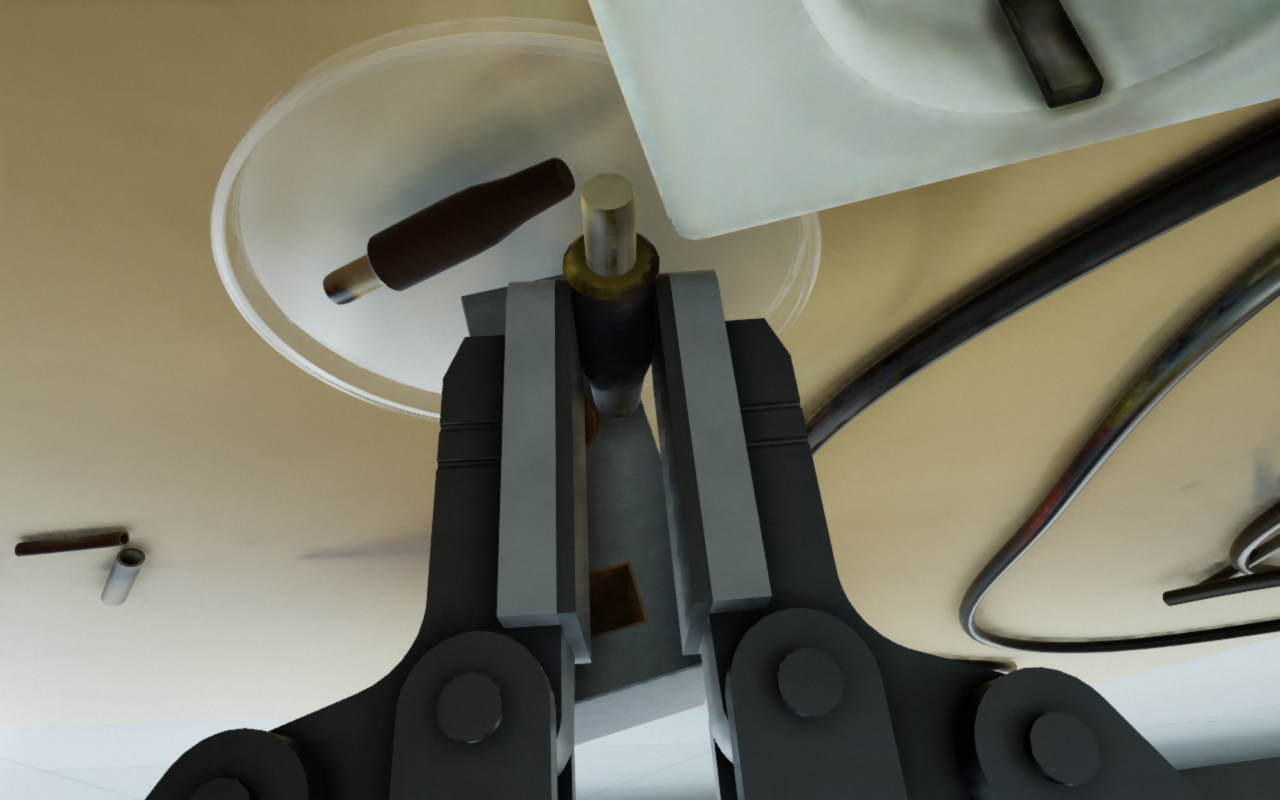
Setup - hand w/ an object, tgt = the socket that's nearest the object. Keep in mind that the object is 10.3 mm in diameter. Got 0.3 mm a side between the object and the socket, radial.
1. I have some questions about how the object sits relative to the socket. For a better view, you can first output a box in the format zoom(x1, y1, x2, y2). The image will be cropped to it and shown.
zoom(470, 140, 840, 510)
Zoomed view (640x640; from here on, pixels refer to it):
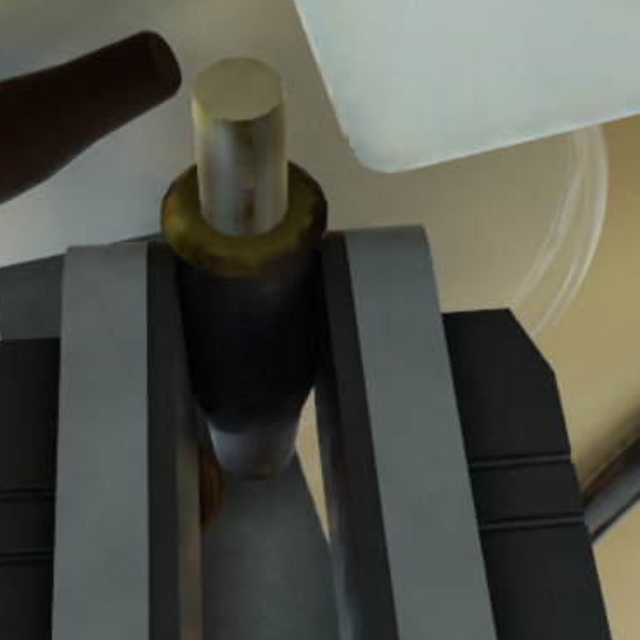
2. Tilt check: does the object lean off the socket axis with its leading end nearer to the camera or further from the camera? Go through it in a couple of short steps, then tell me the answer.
If it were straight, the object would be seen about 30° from end-on
It's seen about 32° from end-on
Its back end leans 32 - 30 = 2° further from the camera, so its leading end points nearer to the camera
Answer: Nearer
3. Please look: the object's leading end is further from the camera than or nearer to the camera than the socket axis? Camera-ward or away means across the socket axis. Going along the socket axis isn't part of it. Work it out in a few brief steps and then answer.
Leading end at [254, 450], socket at [153, 489]
Gap along the axis ≈ 8.7 mm
Pushed straight in, it lands at [255, 501]
Its miss has a component of 20.0 px nearer to the camera
Scale that way ≈ 10.39 px/mm
Offset = 20.0 / 10.39 = 1.9 mm
Answer: Nearer
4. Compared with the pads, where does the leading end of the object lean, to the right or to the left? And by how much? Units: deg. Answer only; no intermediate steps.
Left, 1°
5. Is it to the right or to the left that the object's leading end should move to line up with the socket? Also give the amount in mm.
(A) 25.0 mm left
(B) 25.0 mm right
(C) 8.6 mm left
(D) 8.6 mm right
C
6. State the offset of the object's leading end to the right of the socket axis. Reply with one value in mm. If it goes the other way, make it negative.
8.6
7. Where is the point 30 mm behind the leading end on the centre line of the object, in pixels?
[243, 188]
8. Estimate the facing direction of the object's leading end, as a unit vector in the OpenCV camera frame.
[0.00, 0.53, 0.85]
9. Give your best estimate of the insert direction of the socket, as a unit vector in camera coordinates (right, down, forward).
[-0.02, 0.50, 0.87]
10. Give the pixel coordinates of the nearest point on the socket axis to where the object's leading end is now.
[145, 437]
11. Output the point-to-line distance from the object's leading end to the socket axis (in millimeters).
8.8 mm
